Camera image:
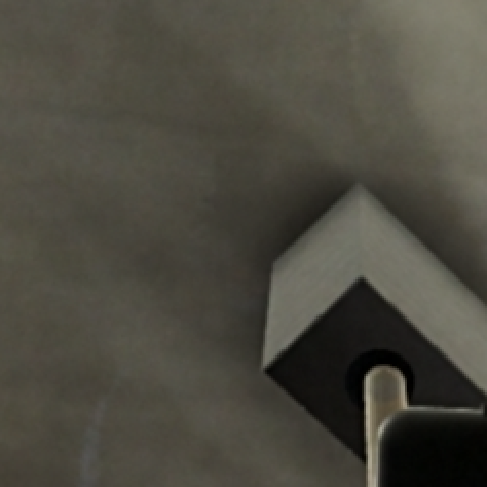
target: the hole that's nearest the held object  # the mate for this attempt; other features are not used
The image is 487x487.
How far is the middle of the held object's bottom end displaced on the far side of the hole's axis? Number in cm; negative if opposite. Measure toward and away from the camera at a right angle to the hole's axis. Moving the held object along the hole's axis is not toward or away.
-0.19

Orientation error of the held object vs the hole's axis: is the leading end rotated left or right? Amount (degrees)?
0°
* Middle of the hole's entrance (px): (379, 382)
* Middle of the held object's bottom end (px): (384, 381)
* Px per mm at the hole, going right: 8.1
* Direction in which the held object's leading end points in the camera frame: [-0.14, -0.33, 0.94]
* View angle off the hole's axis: 20°
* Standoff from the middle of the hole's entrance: 0.51 cm
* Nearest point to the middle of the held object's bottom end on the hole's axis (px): (380, 396)
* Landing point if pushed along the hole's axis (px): (383, 367)
